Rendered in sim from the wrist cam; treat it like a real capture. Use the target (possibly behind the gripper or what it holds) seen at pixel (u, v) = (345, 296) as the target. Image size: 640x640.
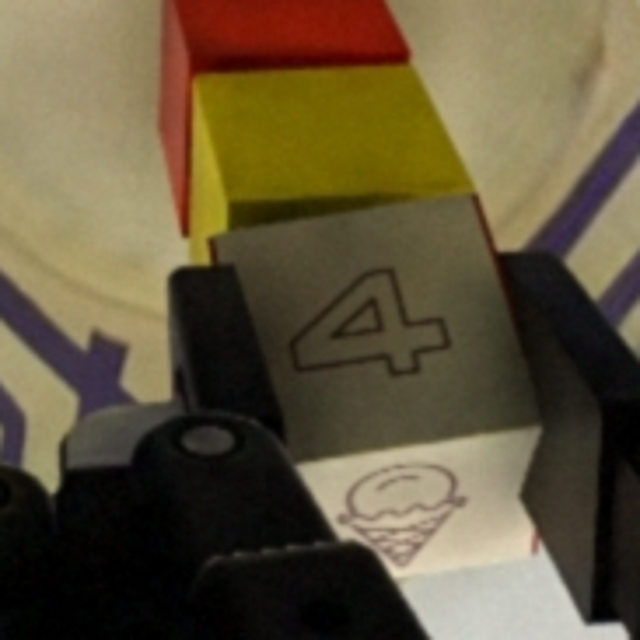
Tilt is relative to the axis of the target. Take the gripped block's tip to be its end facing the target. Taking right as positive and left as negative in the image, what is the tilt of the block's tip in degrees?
5°
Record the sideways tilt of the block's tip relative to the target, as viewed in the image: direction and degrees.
Right, 5°
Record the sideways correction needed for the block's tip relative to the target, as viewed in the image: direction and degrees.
Left, 5°
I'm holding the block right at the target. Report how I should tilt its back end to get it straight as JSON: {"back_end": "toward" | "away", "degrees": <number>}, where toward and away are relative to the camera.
{"back_end": "toward", "degrees": 15}
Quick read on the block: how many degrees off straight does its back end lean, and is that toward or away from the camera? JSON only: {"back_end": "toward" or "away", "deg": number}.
{"back_end": "away", "deg": 15}
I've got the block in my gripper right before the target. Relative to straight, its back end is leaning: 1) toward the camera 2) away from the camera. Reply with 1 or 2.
2
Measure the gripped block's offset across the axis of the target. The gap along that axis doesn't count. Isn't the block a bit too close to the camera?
Yes
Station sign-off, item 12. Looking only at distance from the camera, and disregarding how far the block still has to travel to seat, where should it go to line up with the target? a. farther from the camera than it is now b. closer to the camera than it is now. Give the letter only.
a
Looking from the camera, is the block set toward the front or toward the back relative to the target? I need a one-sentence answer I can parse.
It is set toward the front.
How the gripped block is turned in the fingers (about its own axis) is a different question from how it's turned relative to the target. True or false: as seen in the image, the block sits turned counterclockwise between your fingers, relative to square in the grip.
True
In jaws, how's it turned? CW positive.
-8°
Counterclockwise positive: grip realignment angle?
-8°
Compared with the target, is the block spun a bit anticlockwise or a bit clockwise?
anticlockwise
